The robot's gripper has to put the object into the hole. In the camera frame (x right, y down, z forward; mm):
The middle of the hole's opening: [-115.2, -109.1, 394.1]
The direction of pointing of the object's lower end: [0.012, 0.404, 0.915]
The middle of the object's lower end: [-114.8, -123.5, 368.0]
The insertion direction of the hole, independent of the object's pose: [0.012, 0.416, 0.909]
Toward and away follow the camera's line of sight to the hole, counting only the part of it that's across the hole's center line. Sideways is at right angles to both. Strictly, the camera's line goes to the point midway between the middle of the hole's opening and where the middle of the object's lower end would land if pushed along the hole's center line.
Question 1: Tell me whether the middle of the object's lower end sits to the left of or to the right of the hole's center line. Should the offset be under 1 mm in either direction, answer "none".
Right
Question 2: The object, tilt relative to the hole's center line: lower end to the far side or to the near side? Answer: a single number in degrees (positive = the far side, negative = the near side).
1
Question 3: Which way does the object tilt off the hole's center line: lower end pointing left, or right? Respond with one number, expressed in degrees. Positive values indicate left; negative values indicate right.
0
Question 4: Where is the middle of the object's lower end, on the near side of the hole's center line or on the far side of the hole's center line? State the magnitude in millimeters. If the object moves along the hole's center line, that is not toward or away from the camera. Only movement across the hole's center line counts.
1.8 mm to the far side
